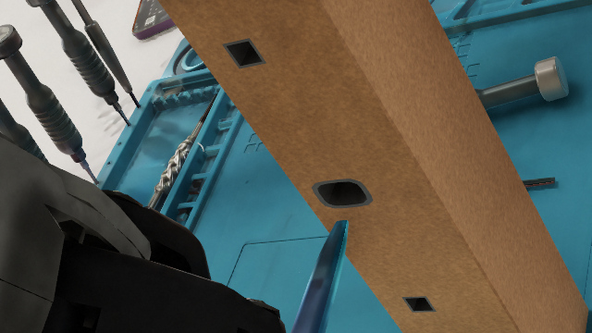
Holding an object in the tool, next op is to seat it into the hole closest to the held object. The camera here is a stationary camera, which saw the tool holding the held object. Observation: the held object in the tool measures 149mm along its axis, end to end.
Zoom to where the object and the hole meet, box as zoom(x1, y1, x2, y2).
zoom(260, 140, 440, 320)
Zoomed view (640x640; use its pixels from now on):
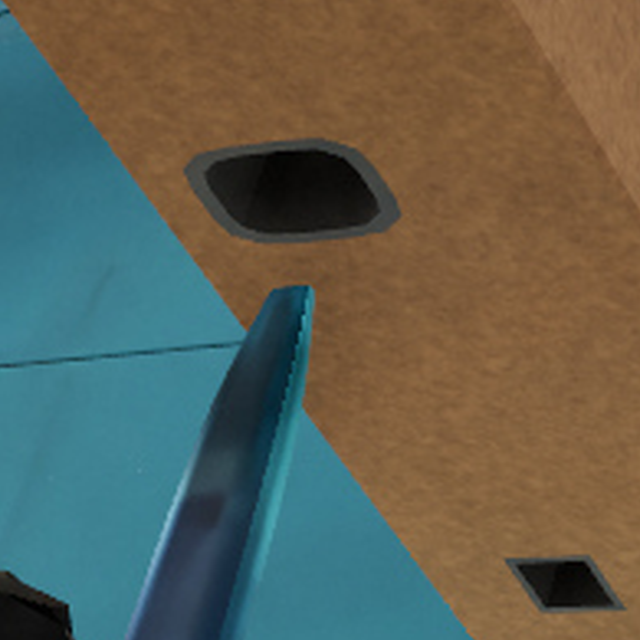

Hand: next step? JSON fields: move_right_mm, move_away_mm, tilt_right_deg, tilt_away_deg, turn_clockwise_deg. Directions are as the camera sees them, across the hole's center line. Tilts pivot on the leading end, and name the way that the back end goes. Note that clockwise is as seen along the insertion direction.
{"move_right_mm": -2.4, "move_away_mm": -1.4, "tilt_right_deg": -1, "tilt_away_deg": -1, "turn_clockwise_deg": 0}
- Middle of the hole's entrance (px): (291, 192)
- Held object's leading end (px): (293, 291)
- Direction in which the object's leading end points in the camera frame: [0.28, -0.76, 0.58]
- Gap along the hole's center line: 7 mm
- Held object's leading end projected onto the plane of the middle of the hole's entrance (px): (319, 214)
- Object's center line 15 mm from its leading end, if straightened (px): (235, 459)
